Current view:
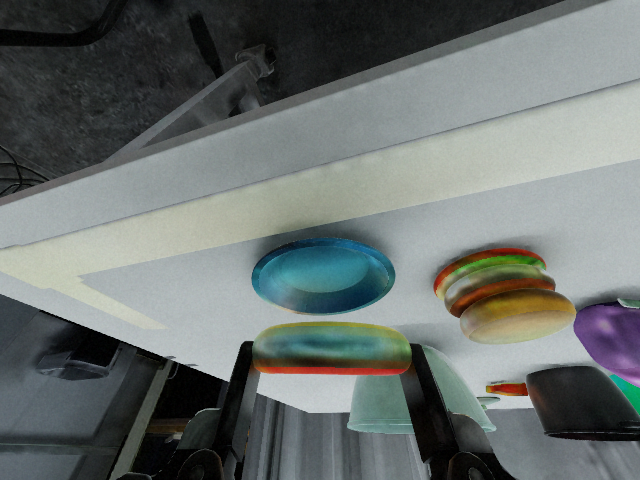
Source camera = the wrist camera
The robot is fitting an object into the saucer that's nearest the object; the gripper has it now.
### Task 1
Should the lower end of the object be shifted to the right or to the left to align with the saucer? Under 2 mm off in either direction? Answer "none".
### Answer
Left
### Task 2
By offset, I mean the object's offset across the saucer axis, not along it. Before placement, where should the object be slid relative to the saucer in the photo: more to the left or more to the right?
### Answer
It should be slid more to the left.
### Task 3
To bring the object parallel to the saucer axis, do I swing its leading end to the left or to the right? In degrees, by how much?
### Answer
0.7° left
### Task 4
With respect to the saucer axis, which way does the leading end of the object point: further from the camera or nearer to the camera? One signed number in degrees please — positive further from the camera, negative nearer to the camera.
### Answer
-13.8
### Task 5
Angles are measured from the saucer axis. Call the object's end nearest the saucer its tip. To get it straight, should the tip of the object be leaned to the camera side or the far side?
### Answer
Lean it 13.8° to the far side.
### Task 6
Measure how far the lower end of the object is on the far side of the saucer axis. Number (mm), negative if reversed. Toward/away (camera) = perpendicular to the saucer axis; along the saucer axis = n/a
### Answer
-22.4
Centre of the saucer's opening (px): [322, 285]
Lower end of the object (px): [330, 330]
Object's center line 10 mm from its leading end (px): [330, 351]
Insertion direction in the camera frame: [0.01, -0.73, 0.68]
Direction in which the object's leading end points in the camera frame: [0.02, -0.87, 0.48]
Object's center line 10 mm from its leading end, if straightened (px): [331, 350]
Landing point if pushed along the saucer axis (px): [329, 266]
